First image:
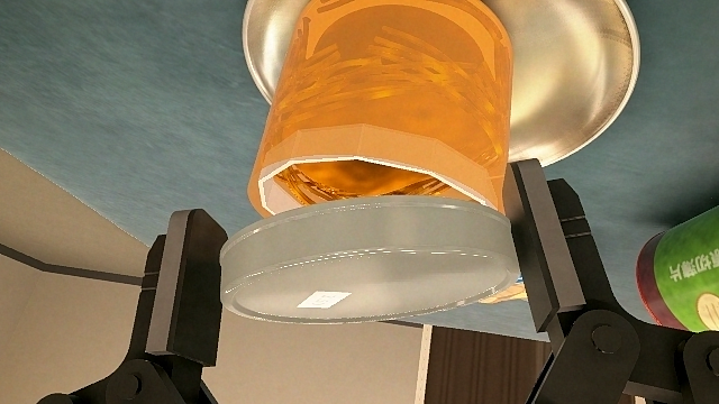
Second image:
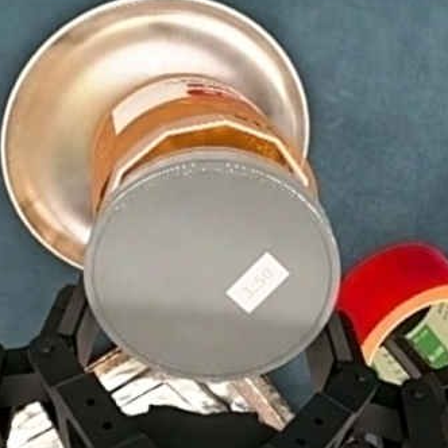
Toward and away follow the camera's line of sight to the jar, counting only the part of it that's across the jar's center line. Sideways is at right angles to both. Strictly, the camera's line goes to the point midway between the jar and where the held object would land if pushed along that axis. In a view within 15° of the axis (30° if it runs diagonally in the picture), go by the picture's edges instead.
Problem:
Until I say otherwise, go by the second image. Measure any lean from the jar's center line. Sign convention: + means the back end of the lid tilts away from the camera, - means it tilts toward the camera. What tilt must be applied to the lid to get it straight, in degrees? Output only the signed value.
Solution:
+10
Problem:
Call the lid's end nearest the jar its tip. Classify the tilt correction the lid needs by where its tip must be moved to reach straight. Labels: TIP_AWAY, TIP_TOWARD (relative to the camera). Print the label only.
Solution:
TIP_TOWARD
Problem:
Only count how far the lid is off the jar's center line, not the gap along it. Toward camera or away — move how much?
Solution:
6.3 mm toward the camera.
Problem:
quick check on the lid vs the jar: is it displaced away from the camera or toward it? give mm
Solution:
away from the camera, 6.3 mm
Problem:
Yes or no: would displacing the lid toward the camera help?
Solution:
Yes
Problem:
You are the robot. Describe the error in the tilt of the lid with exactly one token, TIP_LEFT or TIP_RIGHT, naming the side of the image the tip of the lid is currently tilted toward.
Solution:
TIP_RIGHT
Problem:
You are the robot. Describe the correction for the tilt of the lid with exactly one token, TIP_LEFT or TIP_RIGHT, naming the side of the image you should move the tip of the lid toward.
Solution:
TIP_LEFT
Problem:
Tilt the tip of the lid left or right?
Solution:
Left
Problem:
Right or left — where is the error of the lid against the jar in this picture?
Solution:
Left
